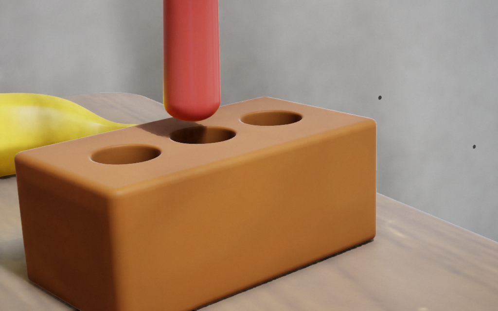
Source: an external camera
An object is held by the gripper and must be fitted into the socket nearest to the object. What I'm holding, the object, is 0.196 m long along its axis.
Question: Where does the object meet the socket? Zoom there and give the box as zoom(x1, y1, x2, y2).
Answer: zoom(110, 10, 310, 210)
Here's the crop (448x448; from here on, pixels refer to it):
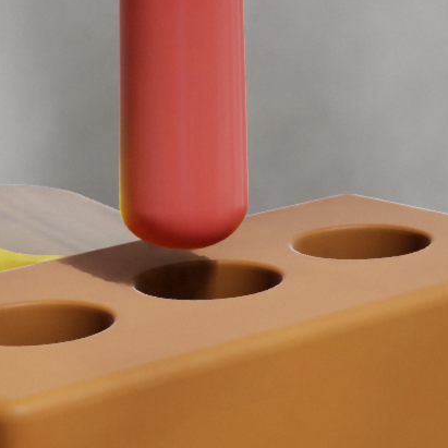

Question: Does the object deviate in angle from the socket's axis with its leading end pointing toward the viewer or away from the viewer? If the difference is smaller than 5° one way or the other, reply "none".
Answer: toward

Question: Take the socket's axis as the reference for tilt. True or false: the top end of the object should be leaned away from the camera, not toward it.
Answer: False

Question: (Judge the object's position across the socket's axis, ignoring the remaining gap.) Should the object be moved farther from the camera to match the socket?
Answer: No

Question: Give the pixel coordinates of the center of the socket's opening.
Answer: (208, 280)

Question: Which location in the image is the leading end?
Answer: (184, 248)

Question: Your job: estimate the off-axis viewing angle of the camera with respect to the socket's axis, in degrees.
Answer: 75.5°

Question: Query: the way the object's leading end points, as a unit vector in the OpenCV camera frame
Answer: [0.03, 0.99, 0.16]

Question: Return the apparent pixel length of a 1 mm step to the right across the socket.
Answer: 7.4

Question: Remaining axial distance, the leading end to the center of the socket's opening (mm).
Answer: 4.3 mm

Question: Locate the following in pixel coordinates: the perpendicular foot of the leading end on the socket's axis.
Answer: (206, 249)

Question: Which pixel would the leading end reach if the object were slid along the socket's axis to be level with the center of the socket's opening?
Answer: (186, 279)

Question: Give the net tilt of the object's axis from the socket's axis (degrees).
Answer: 6.4°
